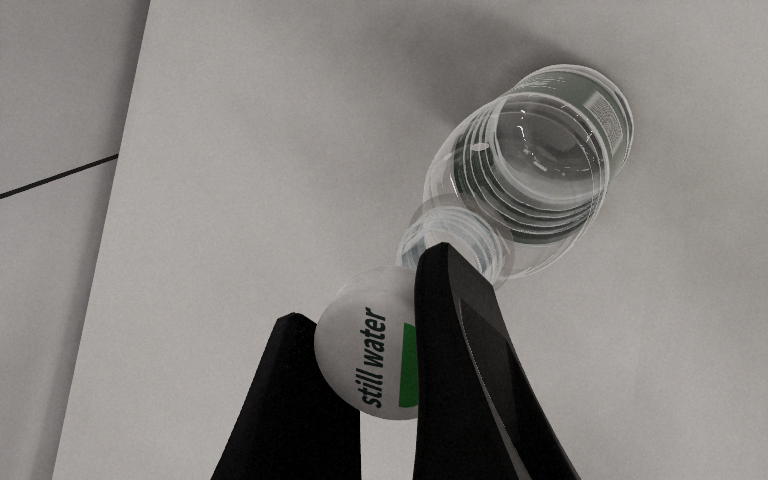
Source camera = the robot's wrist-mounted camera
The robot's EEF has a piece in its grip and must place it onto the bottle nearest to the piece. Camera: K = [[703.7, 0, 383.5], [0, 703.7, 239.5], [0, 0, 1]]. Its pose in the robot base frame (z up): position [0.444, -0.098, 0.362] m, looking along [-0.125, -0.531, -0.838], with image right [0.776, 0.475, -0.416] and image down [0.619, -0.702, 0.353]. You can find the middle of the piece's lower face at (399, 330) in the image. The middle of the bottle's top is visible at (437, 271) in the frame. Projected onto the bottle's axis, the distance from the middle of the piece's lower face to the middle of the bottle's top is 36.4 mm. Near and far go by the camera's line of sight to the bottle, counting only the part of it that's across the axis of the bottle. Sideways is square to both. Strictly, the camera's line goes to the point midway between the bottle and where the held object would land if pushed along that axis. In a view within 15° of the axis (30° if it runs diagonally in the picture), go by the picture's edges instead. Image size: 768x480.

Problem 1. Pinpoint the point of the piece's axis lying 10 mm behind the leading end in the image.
(384, 354)
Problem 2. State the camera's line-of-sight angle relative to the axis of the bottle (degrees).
32
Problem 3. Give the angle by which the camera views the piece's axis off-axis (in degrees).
36
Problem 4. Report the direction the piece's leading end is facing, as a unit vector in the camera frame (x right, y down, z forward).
[0.32, -0.40, 0.86]
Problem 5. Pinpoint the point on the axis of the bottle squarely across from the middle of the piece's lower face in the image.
(379, 335)
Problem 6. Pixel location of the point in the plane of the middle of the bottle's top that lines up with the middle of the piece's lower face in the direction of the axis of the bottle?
(454, 265)
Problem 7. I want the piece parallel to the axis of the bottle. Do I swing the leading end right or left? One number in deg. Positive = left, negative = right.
-6
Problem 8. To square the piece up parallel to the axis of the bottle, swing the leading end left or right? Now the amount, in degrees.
6° right
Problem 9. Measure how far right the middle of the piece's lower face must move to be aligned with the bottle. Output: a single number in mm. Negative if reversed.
-2.5
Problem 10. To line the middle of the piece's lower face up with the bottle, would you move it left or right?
left
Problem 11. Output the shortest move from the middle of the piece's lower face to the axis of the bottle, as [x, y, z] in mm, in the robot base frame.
[-2.8, -4.6, 0.0]
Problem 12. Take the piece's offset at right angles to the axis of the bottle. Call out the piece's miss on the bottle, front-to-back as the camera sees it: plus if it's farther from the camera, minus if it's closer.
-4.8 mm
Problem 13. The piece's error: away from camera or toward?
Toward the camera.
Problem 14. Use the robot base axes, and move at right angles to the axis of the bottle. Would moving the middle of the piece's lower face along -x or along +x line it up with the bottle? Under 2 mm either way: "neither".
-x
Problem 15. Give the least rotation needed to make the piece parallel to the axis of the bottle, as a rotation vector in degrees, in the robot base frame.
[2, -6, 0]
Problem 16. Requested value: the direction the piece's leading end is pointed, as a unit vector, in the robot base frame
[-0.11, -0.03, -0.99]
